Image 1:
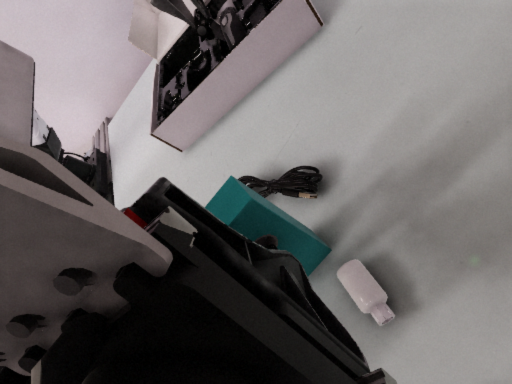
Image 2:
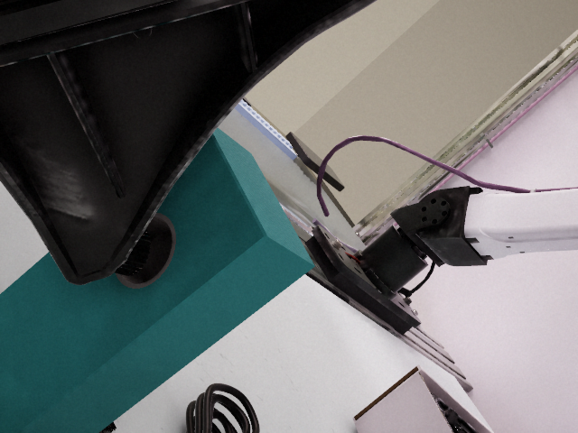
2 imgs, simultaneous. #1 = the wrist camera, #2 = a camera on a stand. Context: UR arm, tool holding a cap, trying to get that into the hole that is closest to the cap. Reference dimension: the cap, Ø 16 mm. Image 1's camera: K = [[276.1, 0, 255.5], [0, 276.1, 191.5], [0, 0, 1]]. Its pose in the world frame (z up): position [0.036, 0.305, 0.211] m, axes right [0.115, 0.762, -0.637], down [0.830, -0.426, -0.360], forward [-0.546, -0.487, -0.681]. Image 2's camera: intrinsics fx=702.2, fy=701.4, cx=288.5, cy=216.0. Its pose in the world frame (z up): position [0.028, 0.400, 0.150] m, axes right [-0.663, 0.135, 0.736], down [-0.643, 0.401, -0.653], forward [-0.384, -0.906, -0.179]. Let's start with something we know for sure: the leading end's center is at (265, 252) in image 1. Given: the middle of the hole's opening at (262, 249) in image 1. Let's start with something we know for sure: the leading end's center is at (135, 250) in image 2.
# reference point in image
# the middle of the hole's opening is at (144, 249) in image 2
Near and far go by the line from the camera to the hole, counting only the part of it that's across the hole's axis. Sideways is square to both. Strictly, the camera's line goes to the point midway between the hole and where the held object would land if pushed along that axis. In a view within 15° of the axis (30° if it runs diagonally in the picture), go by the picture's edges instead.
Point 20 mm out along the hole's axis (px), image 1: (278, 271)
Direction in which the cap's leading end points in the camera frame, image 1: [-0.57, -0.59, 0.57]
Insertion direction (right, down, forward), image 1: [-0.48, -0.50, 0.72]
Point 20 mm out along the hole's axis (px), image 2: (96, 227)
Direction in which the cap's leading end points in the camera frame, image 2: [0.66, 0.25, 0.71]
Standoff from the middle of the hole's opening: 2 mm
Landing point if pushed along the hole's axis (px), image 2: (139, 252)
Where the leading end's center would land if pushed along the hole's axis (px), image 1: (263, 250)
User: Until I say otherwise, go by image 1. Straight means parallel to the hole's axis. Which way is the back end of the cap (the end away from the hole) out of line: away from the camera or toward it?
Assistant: Away from the camera
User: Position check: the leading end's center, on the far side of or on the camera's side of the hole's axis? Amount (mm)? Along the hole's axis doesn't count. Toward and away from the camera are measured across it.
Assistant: Far side, 2 mm
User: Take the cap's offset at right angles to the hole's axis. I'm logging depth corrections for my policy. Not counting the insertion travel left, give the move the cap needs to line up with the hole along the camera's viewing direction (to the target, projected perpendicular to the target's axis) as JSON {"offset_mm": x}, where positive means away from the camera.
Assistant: {"offset_mm": -2}
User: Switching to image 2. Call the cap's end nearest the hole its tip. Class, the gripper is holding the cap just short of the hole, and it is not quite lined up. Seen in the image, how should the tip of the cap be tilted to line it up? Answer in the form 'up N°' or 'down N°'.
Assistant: down 9°
